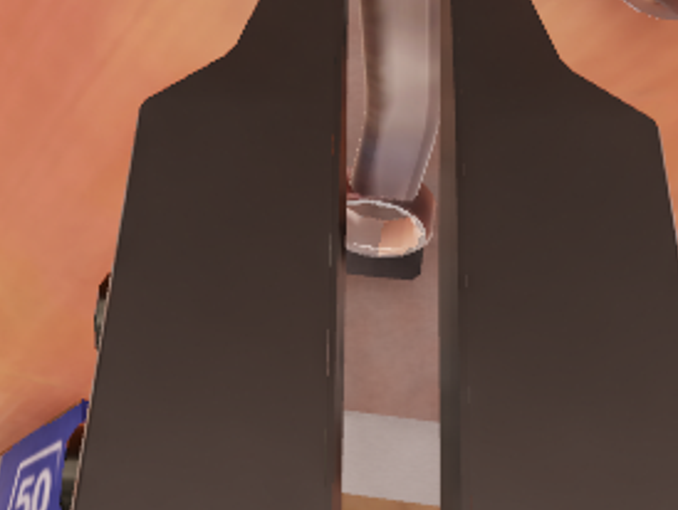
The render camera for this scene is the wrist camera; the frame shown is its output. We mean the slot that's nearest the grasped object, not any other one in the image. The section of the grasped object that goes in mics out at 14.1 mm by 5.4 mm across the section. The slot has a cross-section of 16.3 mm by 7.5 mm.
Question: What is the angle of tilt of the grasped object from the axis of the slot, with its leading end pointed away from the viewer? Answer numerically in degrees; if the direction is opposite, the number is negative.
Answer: -0.2
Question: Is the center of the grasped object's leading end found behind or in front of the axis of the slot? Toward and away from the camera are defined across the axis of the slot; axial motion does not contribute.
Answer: In front
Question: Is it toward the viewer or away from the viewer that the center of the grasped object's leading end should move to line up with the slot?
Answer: Away
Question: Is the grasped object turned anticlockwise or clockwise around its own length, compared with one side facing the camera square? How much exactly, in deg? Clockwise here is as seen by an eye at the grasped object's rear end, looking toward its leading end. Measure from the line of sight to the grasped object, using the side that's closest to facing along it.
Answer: 10.8° clockwise
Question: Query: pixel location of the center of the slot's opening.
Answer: (363, 250)
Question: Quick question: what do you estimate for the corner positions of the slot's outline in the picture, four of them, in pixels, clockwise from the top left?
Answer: (310, 220), (425, 233), (419, 282), (300, 268)
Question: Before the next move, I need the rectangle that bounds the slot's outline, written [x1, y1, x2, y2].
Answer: [300, 220, 425, 282]
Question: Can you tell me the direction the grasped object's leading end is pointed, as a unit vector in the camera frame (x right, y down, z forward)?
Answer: [0.03, 0.62, 0.78]
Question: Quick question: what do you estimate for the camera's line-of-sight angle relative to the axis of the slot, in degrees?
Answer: 28.5
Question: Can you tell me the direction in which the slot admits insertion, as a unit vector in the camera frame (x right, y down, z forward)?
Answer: [0.03, 0.62, 0.78]
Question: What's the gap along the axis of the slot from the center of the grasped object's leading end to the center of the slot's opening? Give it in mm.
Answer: 10.9 mm
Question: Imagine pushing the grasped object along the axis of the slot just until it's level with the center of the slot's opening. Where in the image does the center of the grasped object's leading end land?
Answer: (380, 282)
